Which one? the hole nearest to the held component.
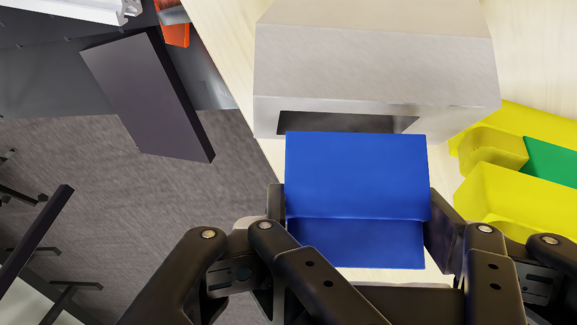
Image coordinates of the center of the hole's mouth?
[343, 126]

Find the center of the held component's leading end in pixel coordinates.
[350, 143]

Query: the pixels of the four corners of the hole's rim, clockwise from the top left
[280, 110], [421, 116], [393, 139], [276, 134]

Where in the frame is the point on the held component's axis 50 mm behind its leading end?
[352, 248]

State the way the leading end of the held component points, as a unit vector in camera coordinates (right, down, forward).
[0.02, -0.96, 0.27]

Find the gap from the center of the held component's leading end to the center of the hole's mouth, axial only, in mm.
10.0 mm

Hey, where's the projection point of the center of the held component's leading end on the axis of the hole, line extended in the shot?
[343, 145]

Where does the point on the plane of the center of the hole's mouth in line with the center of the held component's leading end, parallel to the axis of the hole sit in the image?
[349, 124]

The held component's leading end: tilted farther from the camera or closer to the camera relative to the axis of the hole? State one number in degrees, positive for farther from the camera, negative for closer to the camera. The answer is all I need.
1

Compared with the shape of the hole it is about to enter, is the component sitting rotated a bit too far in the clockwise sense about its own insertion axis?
No

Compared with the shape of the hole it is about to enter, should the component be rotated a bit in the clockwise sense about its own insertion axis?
Yes

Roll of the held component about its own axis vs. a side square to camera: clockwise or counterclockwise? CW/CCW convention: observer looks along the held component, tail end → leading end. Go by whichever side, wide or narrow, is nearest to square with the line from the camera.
Clockwise
